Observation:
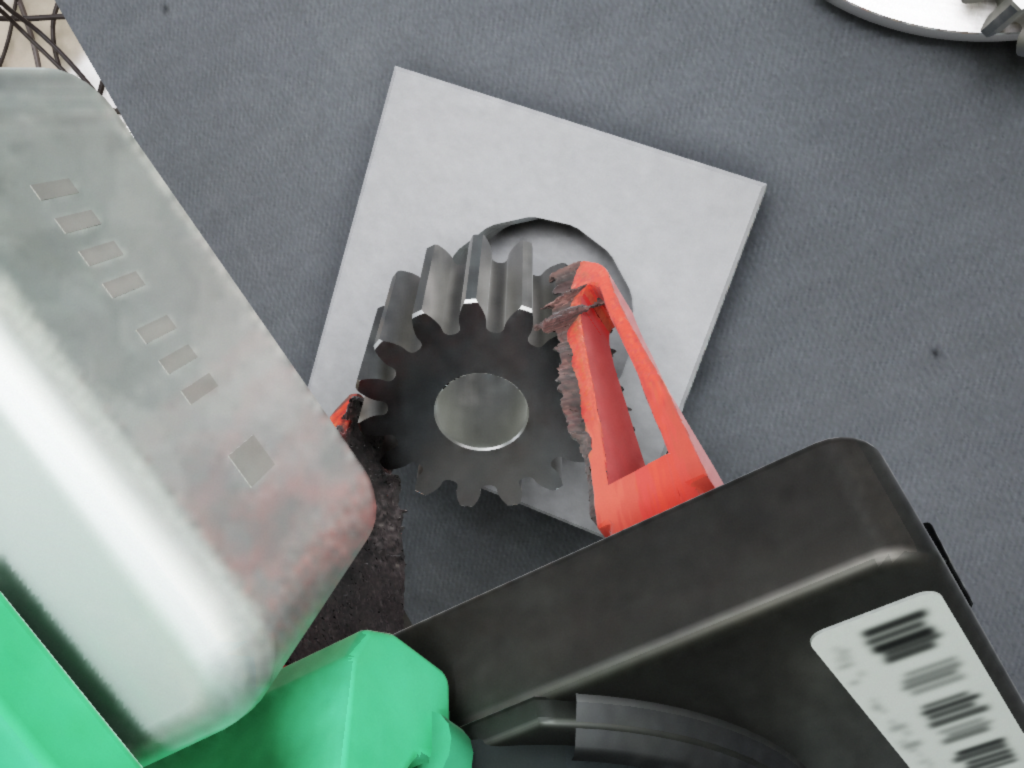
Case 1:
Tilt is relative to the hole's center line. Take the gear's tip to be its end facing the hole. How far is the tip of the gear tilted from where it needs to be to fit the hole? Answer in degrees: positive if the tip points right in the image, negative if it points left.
-13°
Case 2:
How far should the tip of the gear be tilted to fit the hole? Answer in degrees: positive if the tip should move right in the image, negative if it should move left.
+13°
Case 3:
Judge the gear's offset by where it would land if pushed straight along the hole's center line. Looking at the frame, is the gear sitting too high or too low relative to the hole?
Too high
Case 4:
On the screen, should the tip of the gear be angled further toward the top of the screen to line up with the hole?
No
